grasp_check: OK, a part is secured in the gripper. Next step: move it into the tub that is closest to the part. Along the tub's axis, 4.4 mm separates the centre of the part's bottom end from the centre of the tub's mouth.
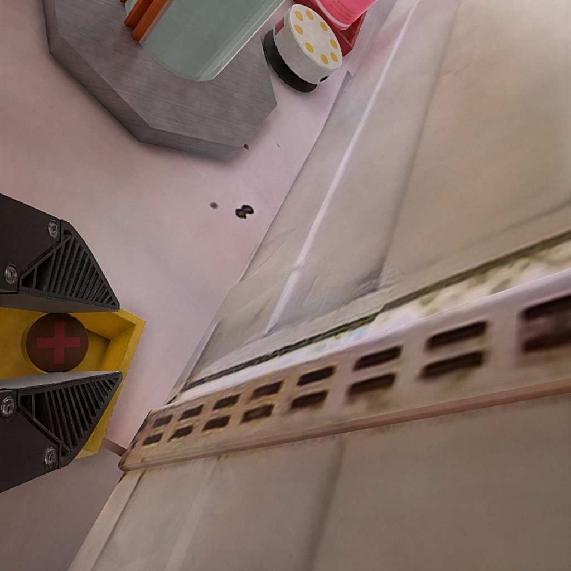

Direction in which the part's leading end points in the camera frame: [-0.69, 0.11, 0.71]
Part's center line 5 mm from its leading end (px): (57, 342)
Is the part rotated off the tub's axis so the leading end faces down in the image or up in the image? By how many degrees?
12° up
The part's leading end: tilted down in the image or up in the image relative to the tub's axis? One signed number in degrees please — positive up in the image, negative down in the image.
12
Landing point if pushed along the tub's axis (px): (48, 345)
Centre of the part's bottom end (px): (52, 343)
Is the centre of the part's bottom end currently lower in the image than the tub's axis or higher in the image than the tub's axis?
Higher
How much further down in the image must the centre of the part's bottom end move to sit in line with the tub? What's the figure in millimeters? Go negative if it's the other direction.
2.3
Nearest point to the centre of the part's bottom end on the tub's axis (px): (59, 350)
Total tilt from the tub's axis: 13°
